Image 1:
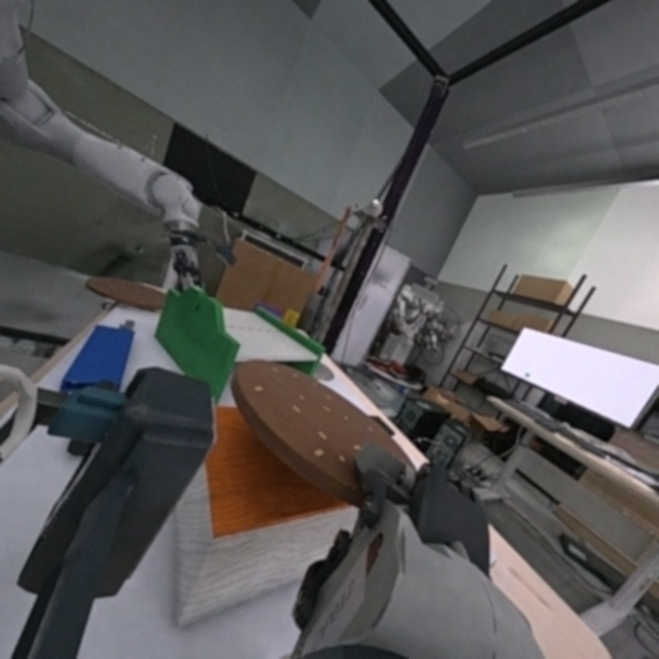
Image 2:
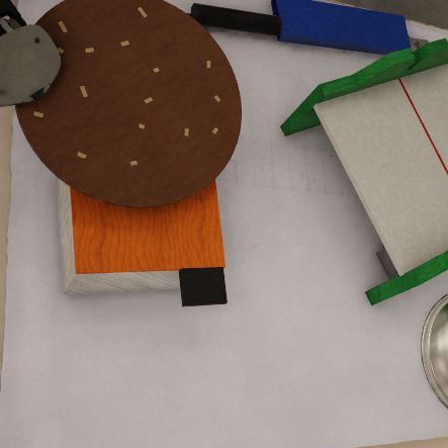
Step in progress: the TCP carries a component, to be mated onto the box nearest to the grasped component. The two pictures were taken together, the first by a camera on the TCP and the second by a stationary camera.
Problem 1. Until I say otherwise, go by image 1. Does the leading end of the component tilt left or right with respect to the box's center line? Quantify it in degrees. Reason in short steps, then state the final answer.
Leading end at (325, 423)
10 mm back along its center line: (331, 413)
If it were straight, that would be at (329, 413)
The difference has a component of 1.5 px right
At about 1.21 px/mm, that's 1.5 / 1.21 = 1.2 mm
Its back end leans asin(1.2 / 10) = 7° that way, so its leading end points left
Answer: 7° left

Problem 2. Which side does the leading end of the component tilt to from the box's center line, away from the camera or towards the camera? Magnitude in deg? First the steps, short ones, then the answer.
Leading end at (325, 423)
10 mm back along its center line: (331, 413)
If it were straight, that would be at (329, 413)
The difference has a component of 0.9 px away from the camera
At about 0.55 px/mm, that's 0.9 / 0.55 = 1.6 mm
Its back end leans asin(1.6 / 10) = 9° that way, so its leading end points towards the camera
Answer: 9° towards

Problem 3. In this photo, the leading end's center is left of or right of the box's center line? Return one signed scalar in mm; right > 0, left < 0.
-6.8

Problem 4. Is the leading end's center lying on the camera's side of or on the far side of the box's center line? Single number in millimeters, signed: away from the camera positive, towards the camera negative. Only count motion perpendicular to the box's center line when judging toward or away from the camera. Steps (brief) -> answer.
Image 1: leading end at (325, 423), box at (322, 447)
Image 2: leading end at (134, 101), box at (143, 147)
Let g be the gap along the axis, d the offset away from image 1's camera, and s the offset to the right in image 1
s ≈ -6.8 mm
In image 1 it looks 17.3 mm out along the axis: 0.84 g + 0.54 d + 0.01 s = 17.3
In image 2 it looks -22.9 mm across the axis (right is positive): 0.97 d - 0.25 s = -22.9
Solving: g = 37.0 mm, d = -25.4 mm
Answer: -25.4
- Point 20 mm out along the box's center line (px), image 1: (330, 429)
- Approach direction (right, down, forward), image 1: [-0.40, 0.90, 0.17]
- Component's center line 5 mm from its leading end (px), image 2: (136, 99)
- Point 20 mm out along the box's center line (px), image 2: (149, 137)
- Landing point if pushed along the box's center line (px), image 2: (125, 121)
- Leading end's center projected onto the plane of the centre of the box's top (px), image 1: (308, 459)
